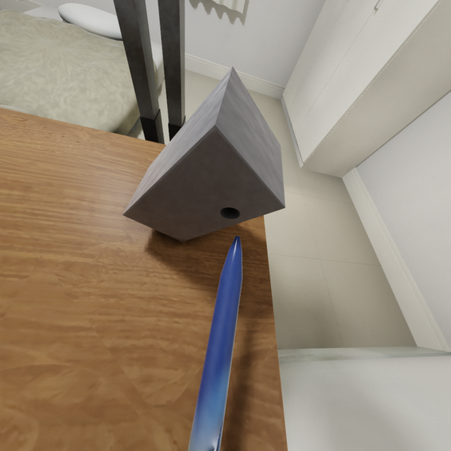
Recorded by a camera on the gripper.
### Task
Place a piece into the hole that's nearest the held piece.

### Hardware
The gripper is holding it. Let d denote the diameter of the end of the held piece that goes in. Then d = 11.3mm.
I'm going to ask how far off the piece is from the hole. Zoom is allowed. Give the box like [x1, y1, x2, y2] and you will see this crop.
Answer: [170, 170, 310, 310]
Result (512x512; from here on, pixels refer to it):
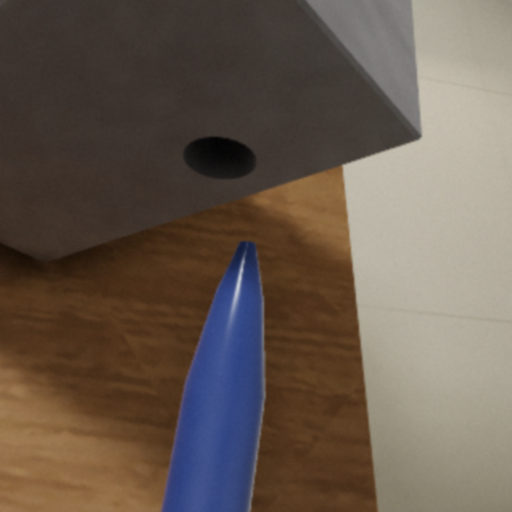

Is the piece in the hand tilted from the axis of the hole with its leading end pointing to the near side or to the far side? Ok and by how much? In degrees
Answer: Near side, 13°

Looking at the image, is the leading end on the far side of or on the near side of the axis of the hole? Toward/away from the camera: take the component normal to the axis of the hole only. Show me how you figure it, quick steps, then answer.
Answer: Leading end at [247, 243], hole at [219, 159]
Gap along the axis ≈ 16.0 mm
Pushed straight in, it lands at [256, 154]
Its miss has a component of 9.1 px to the near side
Scale that way ≈ 3.43 px/mm
Offset = 9.1 / 3.43 = 2.7 mm
=> Near side

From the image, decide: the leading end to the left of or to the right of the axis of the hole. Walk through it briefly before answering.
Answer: Leading end at [247, 243], hole at [219, 159]
Gap along the axis ≈ 16.0 mm
Pushed straight in, it lands at [256, 154]
Its miss has a component of 36.3 px right
Scale that way ≈ 6.08 px/mm
Offset = 36.3 / 6.08 = 6.0 mm
=> Right

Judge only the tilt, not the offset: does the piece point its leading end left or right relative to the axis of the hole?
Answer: Right

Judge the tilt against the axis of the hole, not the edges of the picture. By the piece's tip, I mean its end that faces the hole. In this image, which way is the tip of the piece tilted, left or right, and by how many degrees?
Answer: Right, 3 degrees
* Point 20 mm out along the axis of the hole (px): [204, 269]
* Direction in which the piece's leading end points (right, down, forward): [0.18, -0.94, 0.28]
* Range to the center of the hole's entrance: 9.3 cm
